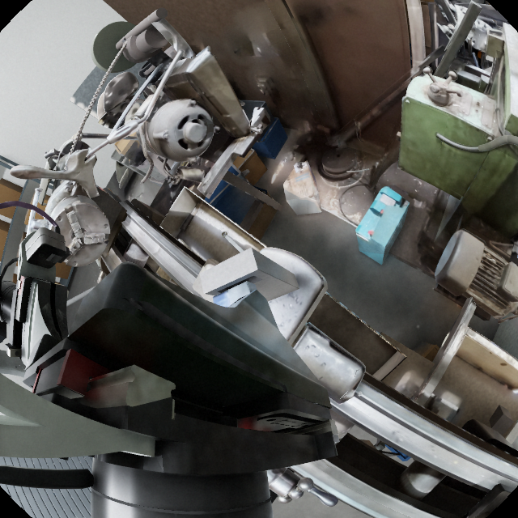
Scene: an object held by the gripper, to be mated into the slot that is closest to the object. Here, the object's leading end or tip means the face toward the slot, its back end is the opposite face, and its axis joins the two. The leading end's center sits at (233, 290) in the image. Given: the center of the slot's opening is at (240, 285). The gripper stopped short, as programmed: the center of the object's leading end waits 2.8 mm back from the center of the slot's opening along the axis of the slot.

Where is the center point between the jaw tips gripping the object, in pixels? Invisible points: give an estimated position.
(229, 300)
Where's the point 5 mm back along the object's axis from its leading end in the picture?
(235, 297)
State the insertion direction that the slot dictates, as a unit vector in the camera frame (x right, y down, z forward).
[-0.27, -0.88, 0.39]
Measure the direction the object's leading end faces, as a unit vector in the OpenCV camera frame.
[-0.28, -0.86, 0.41]
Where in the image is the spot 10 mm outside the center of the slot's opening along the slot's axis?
(243, 299)
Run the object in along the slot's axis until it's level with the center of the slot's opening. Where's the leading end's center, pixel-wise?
(232, 287)
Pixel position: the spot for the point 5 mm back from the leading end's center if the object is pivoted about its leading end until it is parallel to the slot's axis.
(235, 297)
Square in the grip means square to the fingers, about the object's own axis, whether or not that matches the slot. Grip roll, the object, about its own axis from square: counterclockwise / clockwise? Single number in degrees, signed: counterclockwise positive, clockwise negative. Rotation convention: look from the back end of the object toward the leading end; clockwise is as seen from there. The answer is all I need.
0.4
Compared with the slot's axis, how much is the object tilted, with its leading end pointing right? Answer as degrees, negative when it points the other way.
-0.7
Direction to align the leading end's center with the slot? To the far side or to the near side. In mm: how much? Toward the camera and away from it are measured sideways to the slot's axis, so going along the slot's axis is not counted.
Hard to tell from this view: probably between 1 mm to the near side and 10 mm to the far side. I'd look again from closer, or from another side.
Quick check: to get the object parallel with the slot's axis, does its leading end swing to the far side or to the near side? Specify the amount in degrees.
1.7 degrees to the near side
